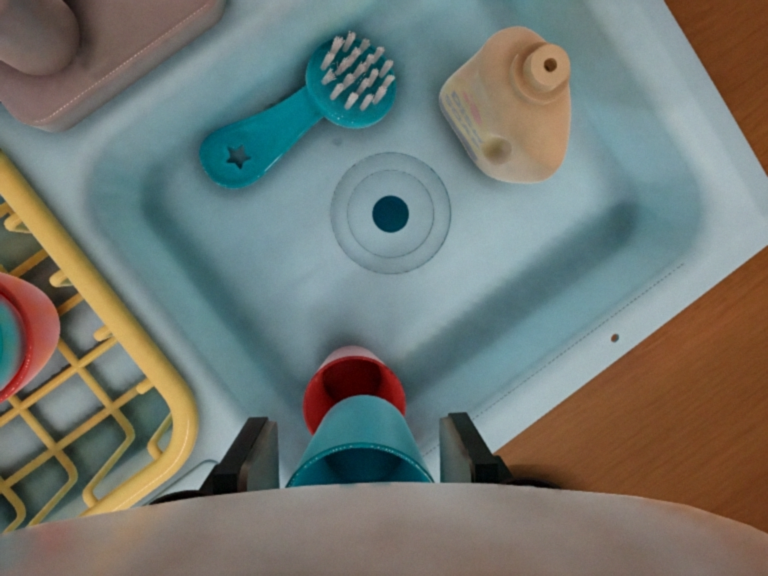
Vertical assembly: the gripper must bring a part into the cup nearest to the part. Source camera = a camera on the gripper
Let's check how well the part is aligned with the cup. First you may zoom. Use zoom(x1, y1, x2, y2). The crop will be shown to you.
zoom(320, 330, 510, 520)
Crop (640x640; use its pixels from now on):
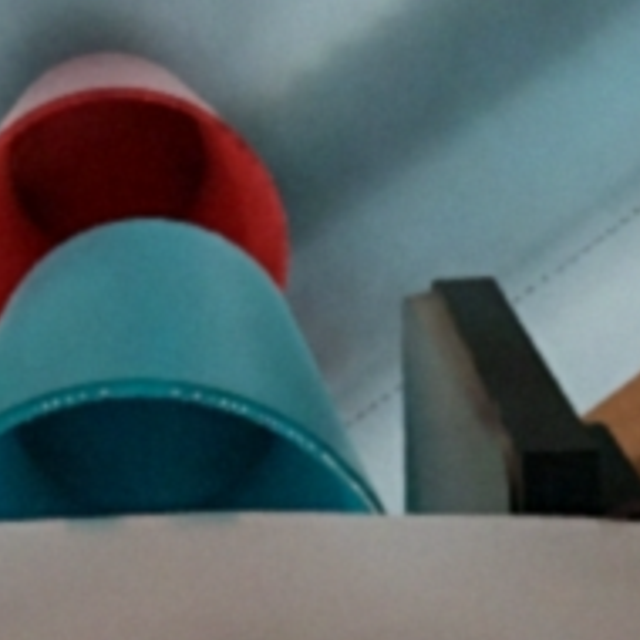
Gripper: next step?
Tilt the part's rear end 3 degrees right and 3 degrees closer to the camera, pivoting on its leading end. Then slide it straight in.
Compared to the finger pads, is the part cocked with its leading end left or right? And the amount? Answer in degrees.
right, 1 degree
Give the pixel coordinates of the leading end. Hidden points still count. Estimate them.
(147, 367)
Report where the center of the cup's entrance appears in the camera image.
(116, 258)
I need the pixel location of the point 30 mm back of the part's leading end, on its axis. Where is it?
(143, 505)
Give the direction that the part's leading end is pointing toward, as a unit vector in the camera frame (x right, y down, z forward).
[-0.02, -0.13, 0.99]
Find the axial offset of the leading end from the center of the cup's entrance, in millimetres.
38 mm
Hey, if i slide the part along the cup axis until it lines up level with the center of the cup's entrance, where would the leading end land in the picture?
(133, 259)
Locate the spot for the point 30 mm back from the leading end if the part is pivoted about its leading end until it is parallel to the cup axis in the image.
(162, 487)
